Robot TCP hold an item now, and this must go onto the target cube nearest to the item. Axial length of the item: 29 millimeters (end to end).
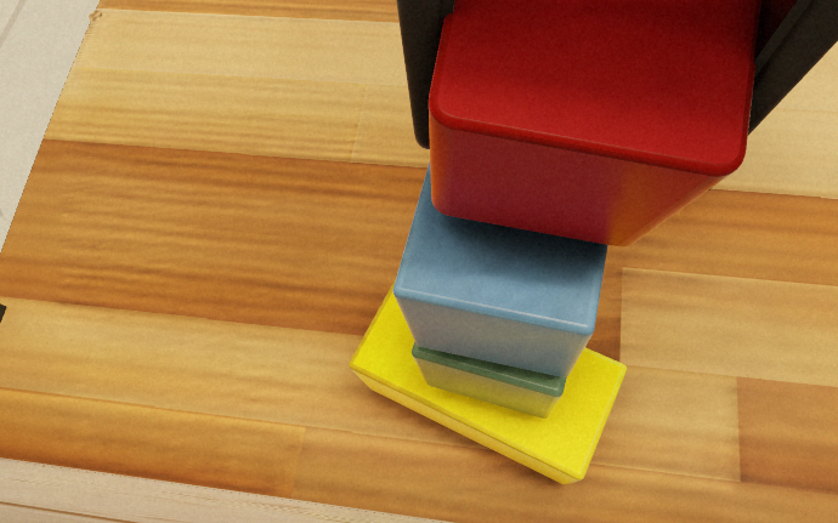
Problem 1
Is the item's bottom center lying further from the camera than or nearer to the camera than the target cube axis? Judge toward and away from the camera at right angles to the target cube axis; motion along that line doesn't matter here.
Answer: further

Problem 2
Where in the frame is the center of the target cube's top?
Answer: [510, 221]

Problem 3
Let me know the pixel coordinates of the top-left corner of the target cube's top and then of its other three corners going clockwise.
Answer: [437, 124], [623, 153], [596, 334], [389, 293]

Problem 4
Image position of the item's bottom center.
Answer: [548, 134]

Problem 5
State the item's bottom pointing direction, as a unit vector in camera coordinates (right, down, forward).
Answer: [-0.02, 0.15, 0.99]

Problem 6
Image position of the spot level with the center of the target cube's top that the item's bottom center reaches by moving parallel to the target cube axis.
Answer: [544, 157]

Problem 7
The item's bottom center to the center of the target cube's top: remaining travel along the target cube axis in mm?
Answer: 5.9 mm

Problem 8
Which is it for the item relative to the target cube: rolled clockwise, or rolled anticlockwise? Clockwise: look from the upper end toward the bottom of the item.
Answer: anticlockwise

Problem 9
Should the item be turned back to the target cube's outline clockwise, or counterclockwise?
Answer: clockwise

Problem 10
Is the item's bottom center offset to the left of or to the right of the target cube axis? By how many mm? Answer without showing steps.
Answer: right, 4.0 mm

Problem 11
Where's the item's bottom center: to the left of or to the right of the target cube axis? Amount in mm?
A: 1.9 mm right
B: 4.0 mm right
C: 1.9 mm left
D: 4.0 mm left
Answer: B

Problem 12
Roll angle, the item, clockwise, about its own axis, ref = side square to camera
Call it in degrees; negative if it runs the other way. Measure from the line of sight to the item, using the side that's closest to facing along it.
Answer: -14

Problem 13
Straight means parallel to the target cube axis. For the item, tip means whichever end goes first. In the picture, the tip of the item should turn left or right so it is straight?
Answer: right

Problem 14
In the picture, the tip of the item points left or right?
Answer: left

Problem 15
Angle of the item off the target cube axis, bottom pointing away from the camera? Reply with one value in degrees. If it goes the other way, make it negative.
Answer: 11

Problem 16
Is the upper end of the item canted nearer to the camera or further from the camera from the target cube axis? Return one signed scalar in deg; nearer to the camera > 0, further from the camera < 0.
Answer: 11
